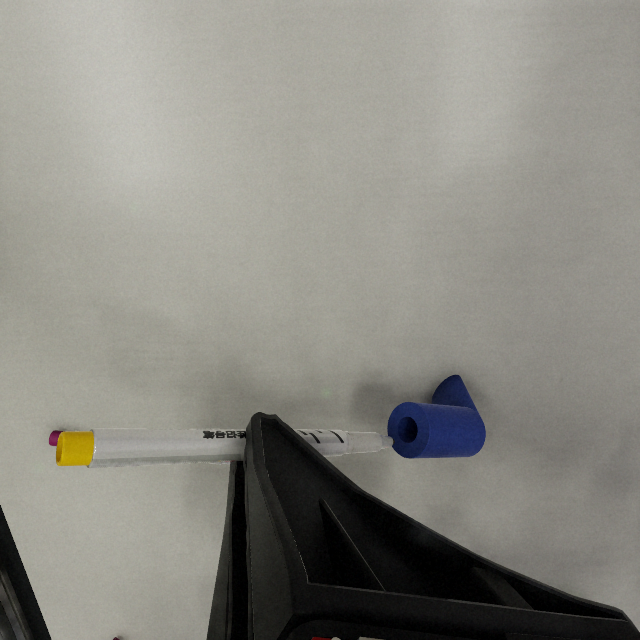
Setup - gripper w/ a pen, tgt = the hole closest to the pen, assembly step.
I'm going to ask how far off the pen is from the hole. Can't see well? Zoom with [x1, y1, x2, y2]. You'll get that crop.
[320, 370, 450, 500]
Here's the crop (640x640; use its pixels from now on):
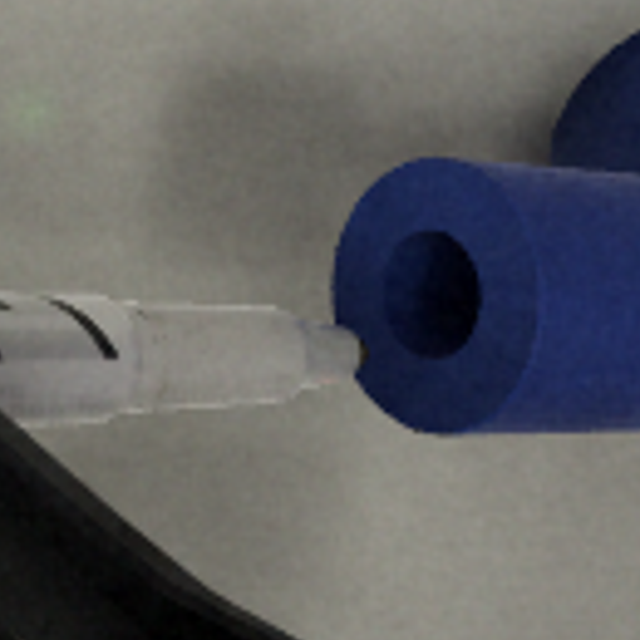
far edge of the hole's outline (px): (382, 293)

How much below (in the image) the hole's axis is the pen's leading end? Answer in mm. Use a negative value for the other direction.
5.2
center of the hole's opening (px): (430, 294)

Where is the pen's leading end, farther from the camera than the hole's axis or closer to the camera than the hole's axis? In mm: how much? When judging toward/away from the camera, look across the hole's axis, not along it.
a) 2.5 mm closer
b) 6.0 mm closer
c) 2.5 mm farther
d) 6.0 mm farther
d

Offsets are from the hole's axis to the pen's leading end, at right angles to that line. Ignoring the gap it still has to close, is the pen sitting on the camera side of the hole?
No
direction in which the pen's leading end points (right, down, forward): [0.78, 0.15, 0.61]
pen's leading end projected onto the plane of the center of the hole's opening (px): (380, 352)
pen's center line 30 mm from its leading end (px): (111, 357)

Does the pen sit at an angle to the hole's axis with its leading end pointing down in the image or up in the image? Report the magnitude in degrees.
up, 1°

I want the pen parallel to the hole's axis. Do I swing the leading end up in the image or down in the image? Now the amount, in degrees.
down, 1°
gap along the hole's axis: 2.4 mm
